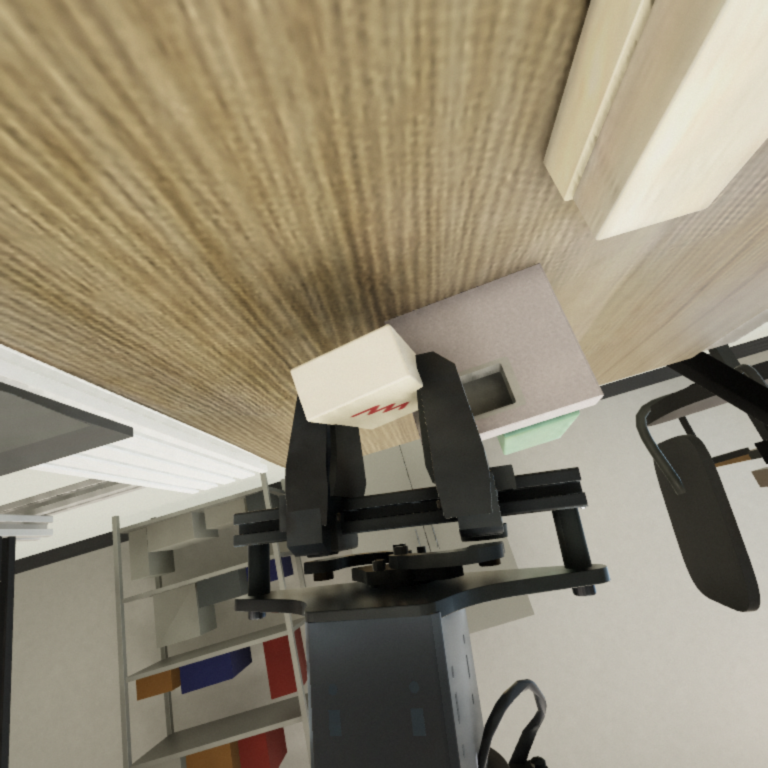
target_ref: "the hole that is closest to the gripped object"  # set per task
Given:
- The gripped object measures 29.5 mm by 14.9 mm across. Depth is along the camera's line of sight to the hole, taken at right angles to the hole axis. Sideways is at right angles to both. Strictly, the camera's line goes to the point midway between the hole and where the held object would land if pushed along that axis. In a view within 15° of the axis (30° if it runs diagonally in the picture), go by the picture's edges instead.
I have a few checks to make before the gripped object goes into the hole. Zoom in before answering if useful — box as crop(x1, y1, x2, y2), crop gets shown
crop(270, 200, 640, 570)
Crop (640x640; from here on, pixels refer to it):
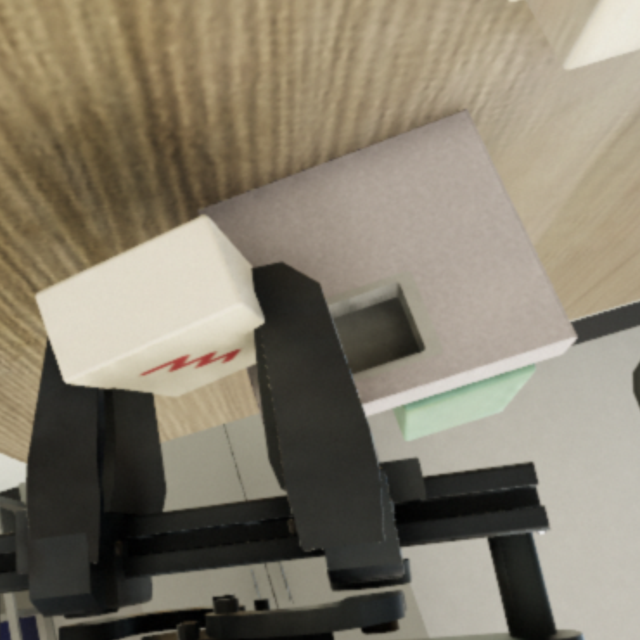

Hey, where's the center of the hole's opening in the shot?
(343, 338)

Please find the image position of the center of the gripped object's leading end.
(222, 342)

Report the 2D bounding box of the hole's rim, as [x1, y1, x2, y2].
[264, 281, 426, 395]

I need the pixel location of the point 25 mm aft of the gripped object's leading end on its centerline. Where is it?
(195, 328)

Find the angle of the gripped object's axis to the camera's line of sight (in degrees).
14

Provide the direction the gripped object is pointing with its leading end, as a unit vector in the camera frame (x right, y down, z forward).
[0.24, 0.14, 0.96]

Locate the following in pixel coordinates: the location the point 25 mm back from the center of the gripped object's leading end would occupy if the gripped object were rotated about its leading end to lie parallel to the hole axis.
(194, 310)

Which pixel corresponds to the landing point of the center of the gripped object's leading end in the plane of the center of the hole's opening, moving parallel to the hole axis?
(225, 345)

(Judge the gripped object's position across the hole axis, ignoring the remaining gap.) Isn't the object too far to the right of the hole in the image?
No

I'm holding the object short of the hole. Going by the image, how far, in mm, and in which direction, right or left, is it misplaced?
23.7 mm, left

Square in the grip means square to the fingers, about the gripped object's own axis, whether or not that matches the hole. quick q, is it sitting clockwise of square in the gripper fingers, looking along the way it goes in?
no

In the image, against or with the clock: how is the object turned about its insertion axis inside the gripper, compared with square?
against the clock

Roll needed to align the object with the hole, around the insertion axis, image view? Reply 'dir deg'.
cw 4

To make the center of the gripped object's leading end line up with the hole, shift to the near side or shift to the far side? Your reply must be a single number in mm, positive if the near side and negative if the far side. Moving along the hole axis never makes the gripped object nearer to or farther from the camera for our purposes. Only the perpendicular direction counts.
11.8

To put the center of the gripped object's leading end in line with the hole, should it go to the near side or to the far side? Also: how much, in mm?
11.8 mm to the near side

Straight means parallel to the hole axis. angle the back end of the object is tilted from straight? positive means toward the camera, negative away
+8°

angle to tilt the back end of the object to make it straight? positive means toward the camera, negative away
-8°
